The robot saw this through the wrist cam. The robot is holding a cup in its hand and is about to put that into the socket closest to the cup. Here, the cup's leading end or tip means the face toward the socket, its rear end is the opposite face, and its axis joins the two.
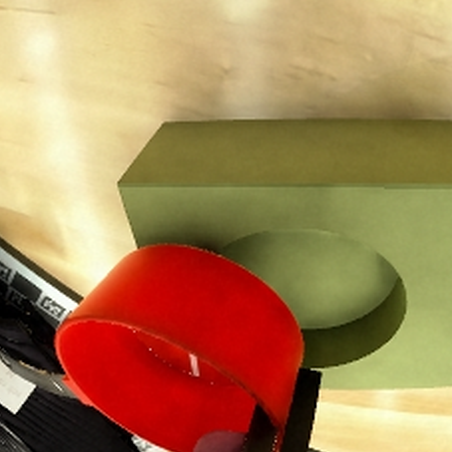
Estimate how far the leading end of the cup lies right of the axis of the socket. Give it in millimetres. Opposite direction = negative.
-31.4
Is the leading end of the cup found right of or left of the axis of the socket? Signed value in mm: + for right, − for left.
-31.4
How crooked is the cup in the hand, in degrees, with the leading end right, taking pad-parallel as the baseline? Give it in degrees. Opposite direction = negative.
+3
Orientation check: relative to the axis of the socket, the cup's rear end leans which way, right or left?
left
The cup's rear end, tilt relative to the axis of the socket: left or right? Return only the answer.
left
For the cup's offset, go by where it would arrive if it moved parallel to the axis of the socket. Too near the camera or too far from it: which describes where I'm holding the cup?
Too far from it.
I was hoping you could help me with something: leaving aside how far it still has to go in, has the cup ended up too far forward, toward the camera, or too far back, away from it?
back
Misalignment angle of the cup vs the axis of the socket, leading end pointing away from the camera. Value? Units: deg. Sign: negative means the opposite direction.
+2
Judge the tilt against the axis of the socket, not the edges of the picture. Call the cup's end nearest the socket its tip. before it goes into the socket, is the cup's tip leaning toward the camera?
no
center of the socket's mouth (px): (299, 311)
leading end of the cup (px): (203, 323)
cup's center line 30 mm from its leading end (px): (166, 393)
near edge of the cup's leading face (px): (209, 248)
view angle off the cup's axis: 54°
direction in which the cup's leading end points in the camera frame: [0.27, -0.49, 0.83]
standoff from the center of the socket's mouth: 8.1 mm
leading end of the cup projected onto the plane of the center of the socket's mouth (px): (208, 306)
